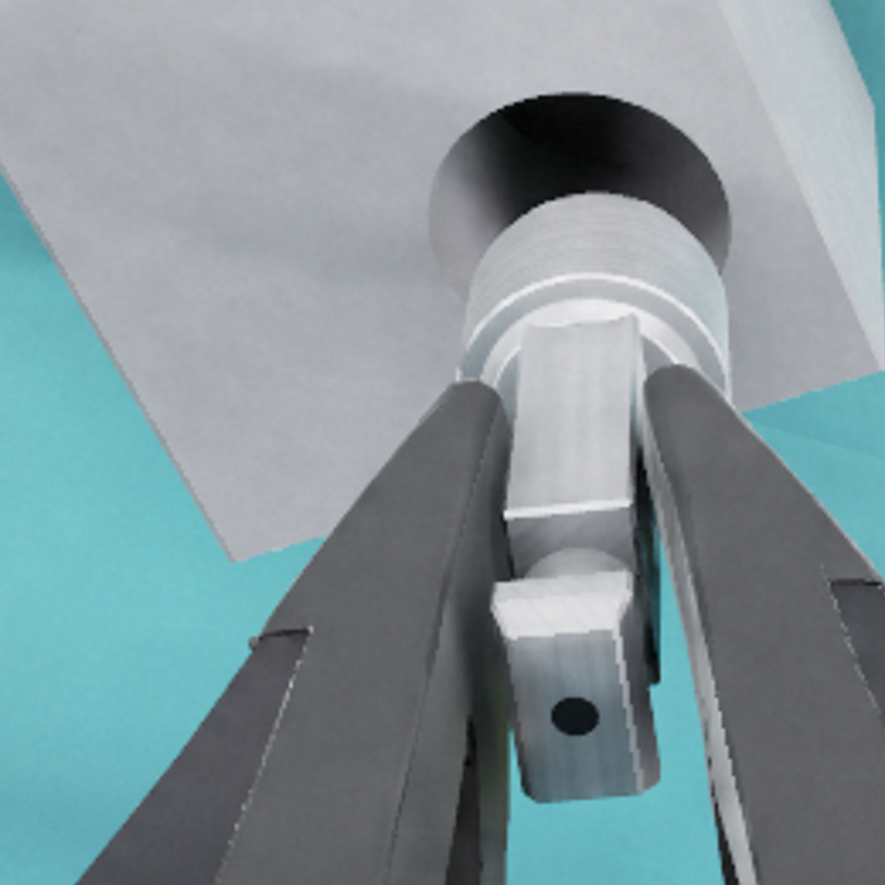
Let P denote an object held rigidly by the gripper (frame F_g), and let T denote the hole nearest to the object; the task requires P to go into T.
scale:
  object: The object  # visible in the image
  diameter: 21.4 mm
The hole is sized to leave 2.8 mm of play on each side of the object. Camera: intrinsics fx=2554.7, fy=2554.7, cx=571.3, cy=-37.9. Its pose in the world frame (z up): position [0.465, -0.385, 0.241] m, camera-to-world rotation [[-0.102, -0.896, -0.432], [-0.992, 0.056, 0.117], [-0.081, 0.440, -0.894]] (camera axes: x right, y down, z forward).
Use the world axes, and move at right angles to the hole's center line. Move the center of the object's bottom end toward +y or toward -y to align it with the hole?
+y
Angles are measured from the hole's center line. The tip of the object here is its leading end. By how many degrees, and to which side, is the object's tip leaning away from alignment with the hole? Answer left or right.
2 degrees, left
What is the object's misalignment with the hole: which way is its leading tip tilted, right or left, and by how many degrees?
Left, 2 degrees
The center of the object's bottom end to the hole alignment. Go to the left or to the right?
left
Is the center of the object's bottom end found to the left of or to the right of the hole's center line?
right
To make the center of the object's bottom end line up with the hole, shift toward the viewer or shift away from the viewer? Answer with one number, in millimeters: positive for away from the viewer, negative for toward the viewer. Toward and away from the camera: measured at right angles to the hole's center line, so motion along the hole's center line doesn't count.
1.5
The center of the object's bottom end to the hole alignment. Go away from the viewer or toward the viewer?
away
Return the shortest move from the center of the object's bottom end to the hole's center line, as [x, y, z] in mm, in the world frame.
[-0.9, 2.8, 0.0]
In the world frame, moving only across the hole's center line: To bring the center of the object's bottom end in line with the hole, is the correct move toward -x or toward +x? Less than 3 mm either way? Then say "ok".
ok
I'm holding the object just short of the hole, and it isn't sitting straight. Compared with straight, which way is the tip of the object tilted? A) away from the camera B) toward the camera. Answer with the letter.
A
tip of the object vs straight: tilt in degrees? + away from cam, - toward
+6°
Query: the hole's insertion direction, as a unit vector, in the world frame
[0.00, 0.00, -1.00]
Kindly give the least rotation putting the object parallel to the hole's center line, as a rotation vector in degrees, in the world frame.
[-3, -5, 0]
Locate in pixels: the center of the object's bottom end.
(598, 297)
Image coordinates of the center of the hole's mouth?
(578, 226)
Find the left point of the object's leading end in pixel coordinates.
(477, 282)
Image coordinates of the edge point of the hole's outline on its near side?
(596, 94)
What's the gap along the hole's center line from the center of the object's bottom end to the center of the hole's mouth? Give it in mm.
13.0 mm
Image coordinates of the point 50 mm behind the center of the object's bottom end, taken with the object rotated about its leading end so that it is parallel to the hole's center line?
(543, 719)
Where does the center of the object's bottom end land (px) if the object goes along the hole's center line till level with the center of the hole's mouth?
(608, 215)
